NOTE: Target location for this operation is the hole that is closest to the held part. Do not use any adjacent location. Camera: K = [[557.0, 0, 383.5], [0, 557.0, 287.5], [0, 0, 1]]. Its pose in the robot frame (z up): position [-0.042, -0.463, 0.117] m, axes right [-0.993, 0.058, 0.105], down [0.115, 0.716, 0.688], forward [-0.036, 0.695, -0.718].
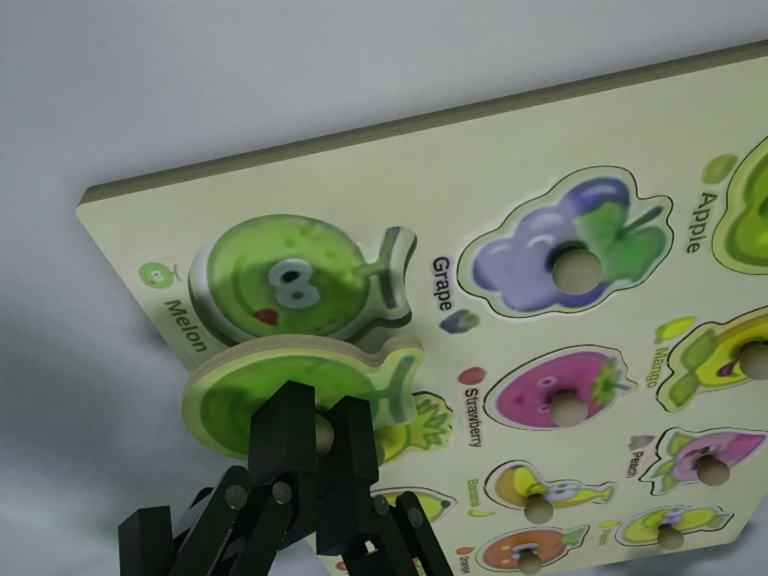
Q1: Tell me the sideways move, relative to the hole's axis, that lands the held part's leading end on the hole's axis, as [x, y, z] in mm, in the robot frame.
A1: [-1.8, -12.2, 0.0]

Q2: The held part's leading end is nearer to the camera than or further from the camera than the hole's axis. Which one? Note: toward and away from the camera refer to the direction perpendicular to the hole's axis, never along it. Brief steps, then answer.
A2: Leading end at (313, 393), hole at (312, 292)
Gap along the axis ≈ 24.0 mm
Pushed straight in, it lands at (312, 323)
Its miss has a component of 31.1 px further from the camera
Scale that way ≈ 2.52 px/mm
Offset = 31.1 / 2.52 = 12.3 mm
Answer: Further

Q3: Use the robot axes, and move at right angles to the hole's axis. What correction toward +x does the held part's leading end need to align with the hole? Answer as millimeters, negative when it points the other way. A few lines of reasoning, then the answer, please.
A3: Move to the right ≈ 0.1 mm, along [-0.99, 0.13, 0.00]
Move further from the camera ≈ -12.4 mm, along [0.13, 0.99, 0.00]
x: 0.1 × -0.99 + -12.4 × 0.13 = -1.7 mm
Answer: -1.7

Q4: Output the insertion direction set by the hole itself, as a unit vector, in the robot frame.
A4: [0.00, 0.00, -1.00]

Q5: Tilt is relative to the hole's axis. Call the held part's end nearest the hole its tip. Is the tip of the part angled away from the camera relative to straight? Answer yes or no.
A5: no

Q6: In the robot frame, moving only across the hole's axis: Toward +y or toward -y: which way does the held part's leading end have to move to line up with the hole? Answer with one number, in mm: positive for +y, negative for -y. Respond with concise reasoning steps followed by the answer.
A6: Move to the right ≈ 0.1 mm, along [-0.99, 0.13, 0.00]
Move further from the camera ≈ -12.4 mm, along [0.13, 0.99, 0.00]
y: 0.1 × 0.13 + -12.4 × 0.99 = -12.3 mm
Answer: -12.3

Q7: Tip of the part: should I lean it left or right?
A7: Right.

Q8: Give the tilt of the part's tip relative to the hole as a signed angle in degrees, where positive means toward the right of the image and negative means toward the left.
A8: -4°
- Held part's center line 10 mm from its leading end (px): (316, 428)
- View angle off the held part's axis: 58 deg
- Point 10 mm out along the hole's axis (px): (312, 319)
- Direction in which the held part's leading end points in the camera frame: [-0.17, -0.73, 0.66]
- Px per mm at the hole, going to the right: 3.7
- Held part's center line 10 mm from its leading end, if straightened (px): (313, 427)
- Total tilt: 5 deg
